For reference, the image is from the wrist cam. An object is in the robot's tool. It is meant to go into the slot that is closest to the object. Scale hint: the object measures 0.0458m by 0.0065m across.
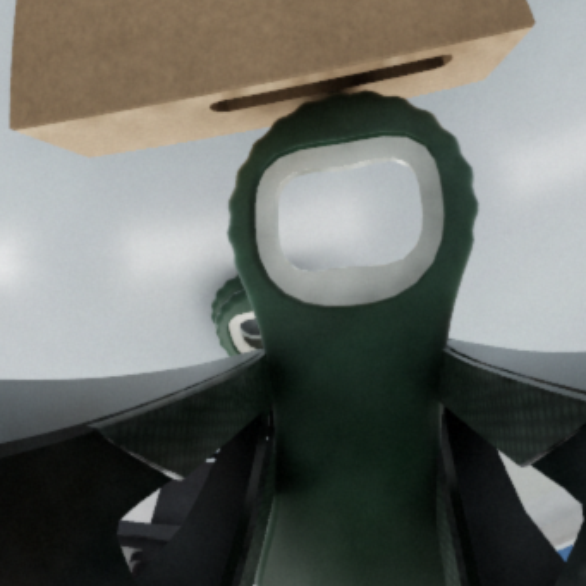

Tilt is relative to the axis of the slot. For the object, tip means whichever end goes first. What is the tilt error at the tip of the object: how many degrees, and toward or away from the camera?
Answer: 12.1° away from the camera
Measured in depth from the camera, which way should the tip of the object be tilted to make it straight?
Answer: Toward the camera
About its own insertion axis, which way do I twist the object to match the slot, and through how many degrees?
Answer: Clockwise, through 14.5 degrees.
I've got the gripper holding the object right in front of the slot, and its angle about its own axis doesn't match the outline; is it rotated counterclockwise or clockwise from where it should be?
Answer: It's rotated 14.5° counterclockwise from where it should be.
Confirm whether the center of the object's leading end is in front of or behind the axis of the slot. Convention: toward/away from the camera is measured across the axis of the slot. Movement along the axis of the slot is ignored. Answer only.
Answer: Behind
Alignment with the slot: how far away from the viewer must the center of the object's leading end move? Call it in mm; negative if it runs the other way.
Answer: -4.6
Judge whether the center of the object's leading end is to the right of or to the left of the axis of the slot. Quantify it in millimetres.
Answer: 0.1 mm right
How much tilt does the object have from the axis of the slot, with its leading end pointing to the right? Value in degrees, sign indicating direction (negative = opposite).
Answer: +5.3
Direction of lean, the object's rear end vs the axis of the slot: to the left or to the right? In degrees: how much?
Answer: 5.3° left
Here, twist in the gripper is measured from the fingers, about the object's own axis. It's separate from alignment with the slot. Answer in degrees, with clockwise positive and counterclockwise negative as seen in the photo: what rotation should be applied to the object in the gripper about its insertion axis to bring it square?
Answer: +13.8°
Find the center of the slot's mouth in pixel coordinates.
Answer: (333, 84)
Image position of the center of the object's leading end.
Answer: (335, 94)
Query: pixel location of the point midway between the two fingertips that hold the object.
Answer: (349, 378)
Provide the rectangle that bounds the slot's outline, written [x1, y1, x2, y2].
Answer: [209, 54, 450, 112]
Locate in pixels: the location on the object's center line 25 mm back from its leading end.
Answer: (348, 220)
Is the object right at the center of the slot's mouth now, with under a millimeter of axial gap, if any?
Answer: Yes
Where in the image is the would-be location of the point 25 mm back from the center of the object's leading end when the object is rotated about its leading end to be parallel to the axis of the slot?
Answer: (362, 221)
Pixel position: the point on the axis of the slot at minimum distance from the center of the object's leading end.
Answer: (334, 88)
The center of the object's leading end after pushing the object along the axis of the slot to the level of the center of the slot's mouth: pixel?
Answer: (335, 91)
